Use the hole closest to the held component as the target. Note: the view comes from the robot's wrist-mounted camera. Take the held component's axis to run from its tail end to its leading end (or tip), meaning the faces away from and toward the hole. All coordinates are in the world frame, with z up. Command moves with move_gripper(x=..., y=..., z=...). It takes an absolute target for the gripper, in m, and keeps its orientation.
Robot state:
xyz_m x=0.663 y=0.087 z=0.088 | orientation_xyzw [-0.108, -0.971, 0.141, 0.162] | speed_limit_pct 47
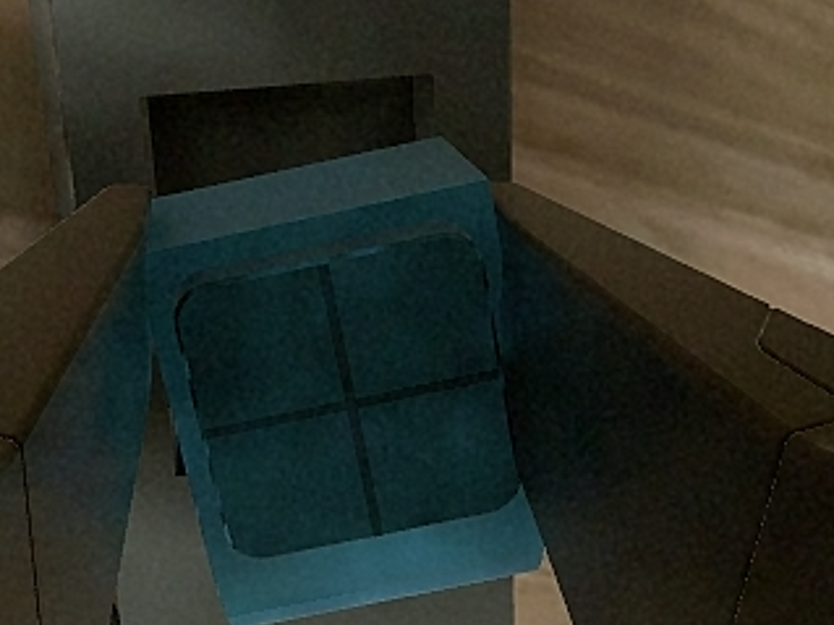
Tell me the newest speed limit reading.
47%
